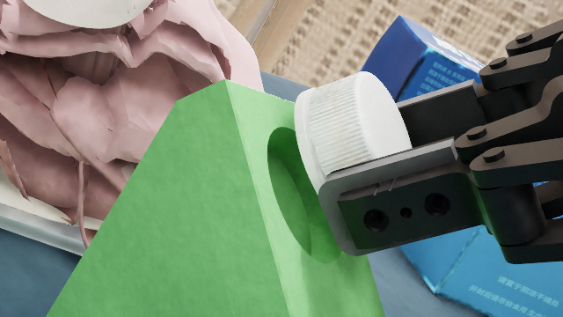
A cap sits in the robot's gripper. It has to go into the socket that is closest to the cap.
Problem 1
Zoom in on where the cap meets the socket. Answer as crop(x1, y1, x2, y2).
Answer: crop(170, 0, 470, 300)
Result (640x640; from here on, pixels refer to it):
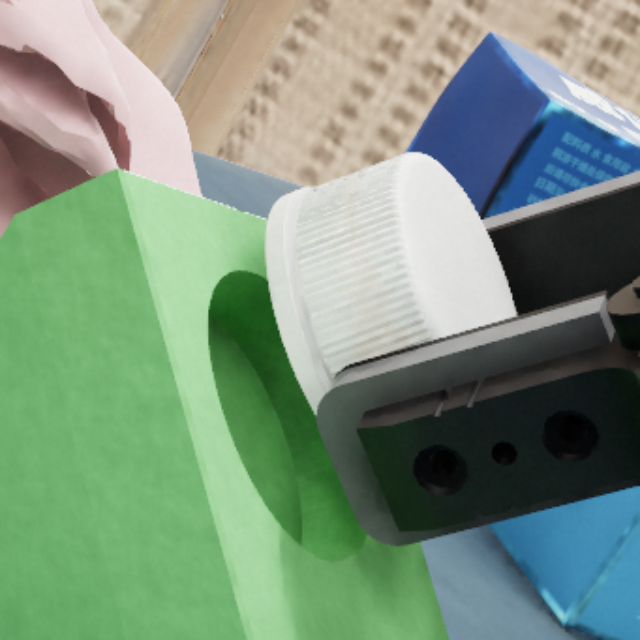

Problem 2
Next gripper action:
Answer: Swing the cap's back end 2° up in the image, pivoting on its leading end. Move the cap 7.6 mm down in the image and 10.8 mm closer to the camera. Then push it straight in.

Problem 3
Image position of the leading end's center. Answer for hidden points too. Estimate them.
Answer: (337, 332)

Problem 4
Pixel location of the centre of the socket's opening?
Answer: (292, 415)

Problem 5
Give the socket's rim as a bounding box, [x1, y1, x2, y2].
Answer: [207, 270, 370, 561]

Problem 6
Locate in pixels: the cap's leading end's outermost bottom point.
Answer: (387, 471)

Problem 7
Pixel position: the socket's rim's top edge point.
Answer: (233, 269)

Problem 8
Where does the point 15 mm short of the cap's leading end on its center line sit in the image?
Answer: (441, 294)

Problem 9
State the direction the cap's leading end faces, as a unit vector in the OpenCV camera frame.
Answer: [-0.86, 0.32, 0.39]

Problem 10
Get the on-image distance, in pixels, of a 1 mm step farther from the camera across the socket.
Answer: 3.1

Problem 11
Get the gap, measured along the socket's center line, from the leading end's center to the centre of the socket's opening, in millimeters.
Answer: 5.6 mm

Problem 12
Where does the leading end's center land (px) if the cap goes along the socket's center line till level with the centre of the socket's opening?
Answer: (300, 347)

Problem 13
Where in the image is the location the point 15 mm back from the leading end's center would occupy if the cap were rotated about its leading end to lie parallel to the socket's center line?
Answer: (439, 290)
